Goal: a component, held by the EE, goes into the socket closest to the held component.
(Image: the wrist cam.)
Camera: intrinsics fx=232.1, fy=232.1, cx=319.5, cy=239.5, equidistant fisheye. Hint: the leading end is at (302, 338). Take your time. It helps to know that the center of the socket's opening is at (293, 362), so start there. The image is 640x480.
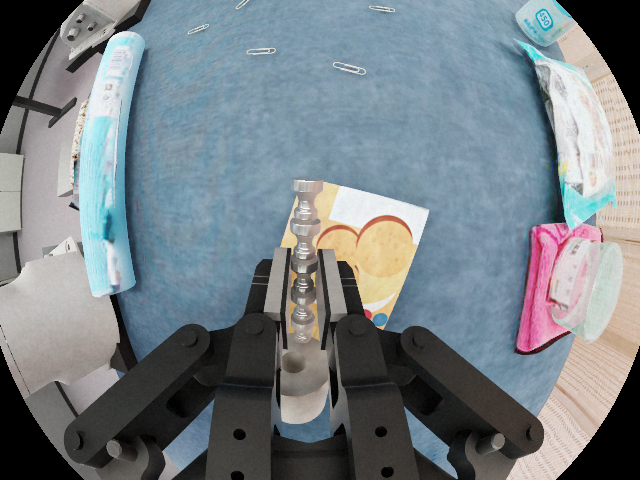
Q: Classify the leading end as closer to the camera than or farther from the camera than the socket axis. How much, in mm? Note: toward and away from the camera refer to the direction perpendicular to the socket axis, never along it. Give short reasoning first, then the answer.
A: Leading end at (302, 338), socket at (293, 362)
Gap along the axis ≈ 4.2 mm
Pushed straight in, it lands at (302, 343)
Its miss has a component of 19.1 px farther from the camera
Scale that way ≈ 1.53 px/mm
Offset = 19.1 / 1.53 = 12.5 mm
Answer: farther, 12.5 mm
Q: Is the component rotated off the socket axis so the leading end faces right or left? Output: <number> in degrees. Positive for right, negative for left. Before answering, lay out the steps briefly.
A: Leading end at (302, 338)
50 mm back along its center line: (304, 255)
If it were straight, that would be at (303, 260)
The difference has a component of 0.6 px right
At about 2.48 px/mm, that's 0.6 / 2.48 = 0.2 mm
Its rear end leans asin(0.2 / 50) = 0° that way
Answer: 0
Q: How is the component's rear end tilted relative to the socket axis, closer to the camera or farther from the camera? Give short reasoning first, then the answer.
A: If it were straight, the component would be seen about 37° from end-on
It's seen about 42° from end-on
Its rear end leans 42 - 37 = 5° farther from the camera, so its leading end points closer to the camera
Answer: farther
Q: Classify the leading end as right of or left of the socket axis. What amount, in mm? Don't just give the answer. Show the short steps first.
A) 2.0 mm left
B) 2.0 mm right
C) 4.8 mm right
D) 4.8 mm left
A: Leading end at (302, 338), socket at (293, 362)
Gap along the axis ≈ 4.2 mm
Pushed straight in, it lands at (302, 343)
Its miss has a component of 9.2 px right
Scale that way ≈ 1.91 px/mm
Offset = 9.2 / 1.91 = 4.8 mm
Answer: C
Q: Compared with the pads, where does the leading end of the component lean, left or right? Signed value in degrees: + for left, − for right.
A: 0
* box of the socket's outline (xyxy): [280, 351, 306, 373]
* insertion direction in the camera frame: [-0.06, 0.88, 0.47]
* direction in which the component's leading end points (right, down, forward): [-0.06, 0.92, 0.39]
